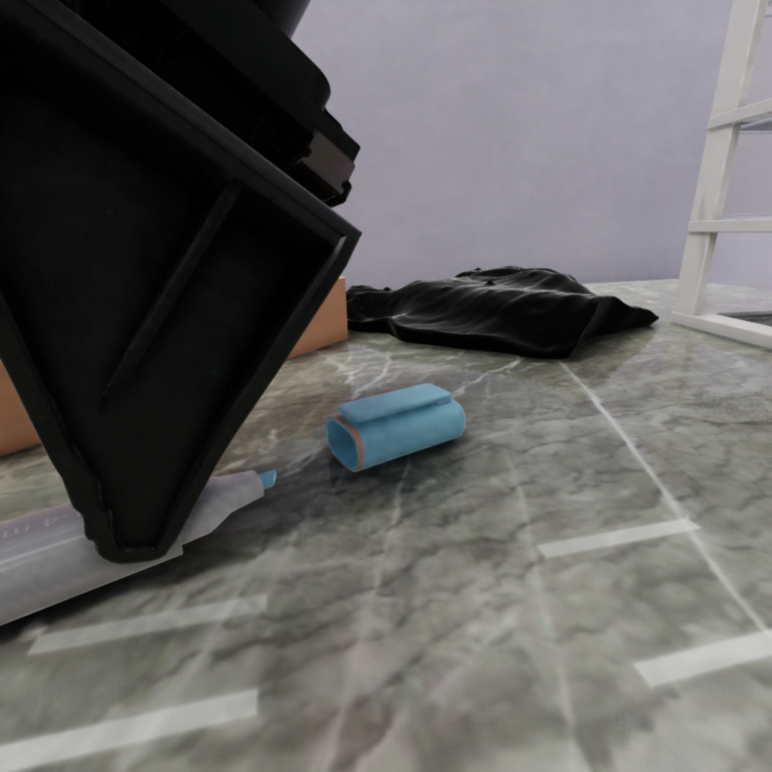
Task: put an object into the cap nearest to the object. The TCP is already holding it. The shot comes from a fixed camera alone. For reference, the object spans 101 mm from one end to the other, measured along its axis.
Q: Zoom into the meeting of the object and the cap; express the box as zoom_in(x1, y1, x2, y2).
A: zoom_in(100, 350, 400, 650)
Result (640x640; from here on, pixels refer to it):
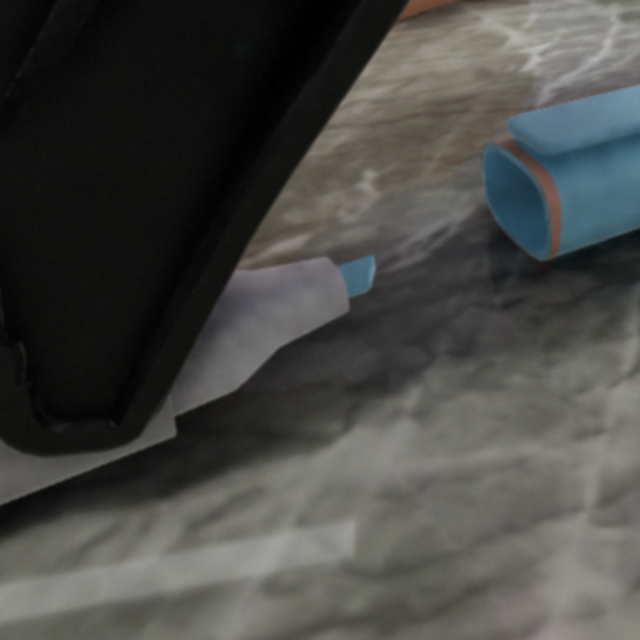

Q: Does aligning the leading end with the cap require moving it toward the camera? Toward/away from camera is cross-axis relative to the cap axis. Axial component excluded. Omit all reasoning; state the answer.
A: no

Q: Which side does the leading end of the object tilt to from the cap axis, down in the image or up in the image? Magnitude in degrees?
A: 2° up

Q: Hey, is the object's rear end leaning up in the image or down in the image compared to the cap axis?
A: down

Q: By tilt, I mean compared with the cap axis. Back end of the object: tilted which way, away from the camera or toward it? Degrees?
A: Toward the camera, 3°

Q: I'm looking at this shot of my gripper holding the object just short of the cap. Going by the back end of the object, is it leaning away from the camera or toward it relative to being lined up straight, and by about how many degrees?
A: Toward the camera, 3°

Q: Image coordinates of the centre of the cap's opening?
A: (513, 199)

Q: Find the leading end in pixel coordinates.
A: (378, 266)

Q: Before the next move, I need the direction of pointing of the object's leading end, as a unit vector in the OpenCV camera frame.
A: [0.81, -0.21, 0.54]

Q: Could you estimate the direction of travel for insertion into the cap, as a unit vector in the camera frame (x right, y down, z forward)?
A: [0.85, -0.20, 0.49]

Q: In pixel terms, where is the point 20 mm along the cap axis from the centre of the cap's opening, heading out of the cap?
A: (386, 237)

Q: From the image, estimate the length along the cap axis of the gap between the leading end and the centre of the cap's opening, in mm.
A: 24

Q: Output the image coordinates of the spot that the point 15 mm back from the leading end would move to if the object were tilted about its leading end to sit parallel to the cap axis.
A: (260, 302)

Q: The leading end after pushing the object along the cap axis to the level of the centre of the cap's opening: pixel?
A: (541, 215)
